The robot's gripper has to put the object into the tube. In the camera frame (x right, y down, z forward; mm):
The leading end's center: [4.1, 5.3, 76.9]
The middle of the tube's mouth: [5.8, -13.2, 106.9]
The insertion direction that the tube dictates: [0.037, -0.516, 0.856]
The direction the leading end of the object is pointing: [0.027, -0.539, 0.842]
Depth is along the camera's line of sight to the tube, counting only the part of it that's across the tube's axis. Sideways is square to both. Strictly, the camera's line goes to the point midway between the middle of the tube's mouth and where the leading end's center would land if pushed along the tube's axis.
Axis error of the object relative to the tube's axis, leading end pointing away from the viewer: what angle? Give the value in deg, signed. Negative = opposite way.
-2
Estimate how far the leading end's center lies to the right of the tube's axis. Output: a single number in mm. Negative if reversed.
-0.3
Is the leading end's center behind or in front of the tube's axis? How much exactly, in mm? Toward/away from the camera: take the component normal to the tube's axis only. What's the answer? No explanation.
0.3 mm behind
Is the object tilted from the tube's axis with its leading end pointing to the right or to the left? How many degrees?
1° left
